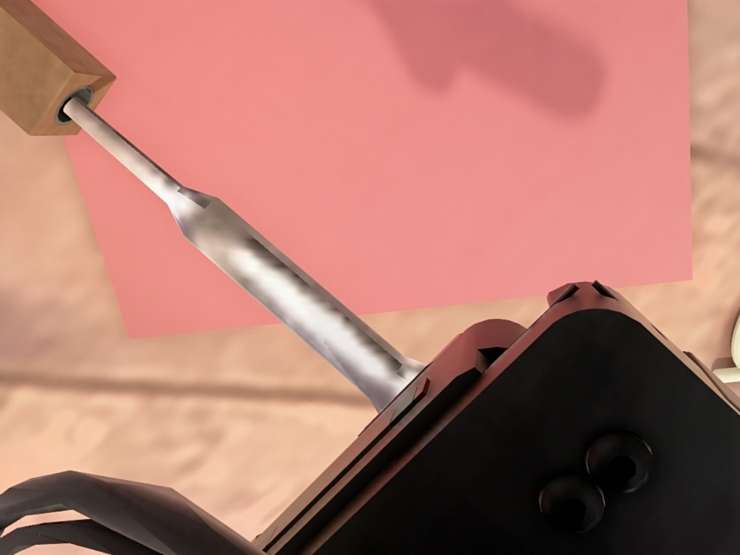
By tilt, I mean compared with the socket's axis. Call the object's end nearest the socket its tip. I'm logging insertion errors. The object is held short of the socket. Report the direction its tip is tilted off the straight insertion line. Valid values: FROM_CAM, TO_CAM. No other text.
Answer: TO_CAM

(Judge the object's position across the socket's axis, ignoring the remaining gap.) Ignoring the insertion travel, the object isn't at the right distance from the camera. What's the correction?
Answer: Move it farther from the camera.

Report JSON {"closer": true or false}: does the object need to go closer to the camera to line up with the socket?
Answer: {"closer": false}

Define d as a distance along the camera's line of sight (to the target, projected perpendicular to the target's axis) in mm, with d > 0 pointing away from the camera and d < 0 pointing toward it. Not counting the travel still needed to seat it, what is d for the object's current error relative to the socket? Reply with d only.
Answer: -3
